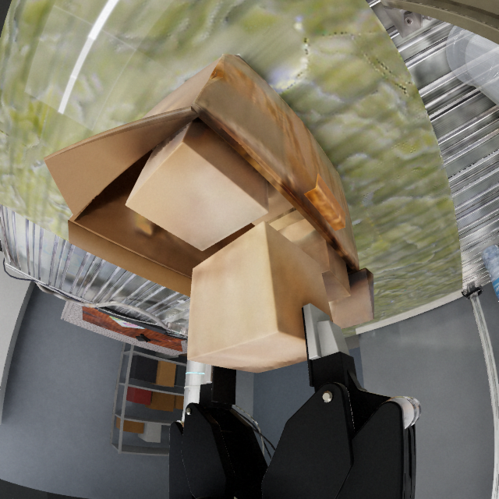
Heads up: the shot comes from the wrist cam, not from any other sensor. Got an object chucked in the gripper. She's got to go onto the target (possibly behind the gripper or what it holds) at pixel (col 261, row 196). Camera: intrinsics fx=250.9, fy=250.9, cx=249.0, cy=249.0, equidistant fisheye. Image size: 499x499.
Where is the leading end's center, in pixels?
(256, 266)
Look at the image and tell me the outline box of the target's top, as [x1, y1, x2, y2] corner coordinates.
[213, 156, 309, 227]
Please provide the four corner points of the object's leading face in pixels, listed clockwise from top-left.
(192, 268), (264, 219), (319, 263), (251, 297)
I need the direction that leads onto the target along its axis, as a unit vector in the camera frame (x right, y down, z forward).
[0.02, -0.81, 0.58]
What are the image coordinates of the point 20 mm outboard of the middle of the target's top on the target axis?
(262, 214)
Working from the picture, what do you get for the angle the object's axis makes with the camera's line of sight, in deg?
55°
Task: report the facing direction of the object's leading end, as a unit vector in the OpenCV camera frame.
[-0.05, -0.77, 0.63]
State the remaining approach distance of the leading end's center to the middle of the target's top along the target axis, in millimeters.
70 mm
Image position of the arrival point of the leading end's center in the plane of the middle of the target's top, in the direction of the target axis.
(257, 189)
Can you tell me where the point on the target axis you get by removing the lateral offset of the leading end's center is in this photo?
(262, 272)
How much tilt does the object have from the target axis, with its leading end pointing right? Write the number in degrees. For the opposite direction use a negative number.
-4
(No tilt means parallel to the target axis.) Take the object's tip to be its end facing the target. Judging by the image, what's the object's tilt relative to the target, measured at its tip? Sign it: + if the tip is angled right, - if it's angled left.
-4°
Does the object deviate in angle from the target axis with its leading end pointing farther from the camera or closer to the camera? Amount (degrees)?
Farther, 4°
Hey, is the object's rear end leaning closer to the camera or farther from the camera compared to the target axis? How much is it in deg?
Closer, 4°
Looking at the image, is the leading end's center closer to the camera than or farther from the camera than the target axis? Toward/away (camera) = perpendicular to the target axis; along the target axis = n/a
Closer
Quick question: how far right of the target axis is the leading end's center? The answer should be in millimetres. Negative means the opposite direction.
-3
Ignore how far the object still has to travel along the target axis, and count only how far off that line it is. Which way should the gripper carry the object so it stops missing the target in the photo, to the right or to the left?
It should carry it to the right.
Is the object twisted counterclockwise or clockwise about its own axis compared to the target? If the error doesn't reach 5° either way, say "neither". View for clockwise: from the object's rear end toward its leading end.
neither
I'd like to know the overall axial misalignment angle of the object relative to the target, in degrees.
6°
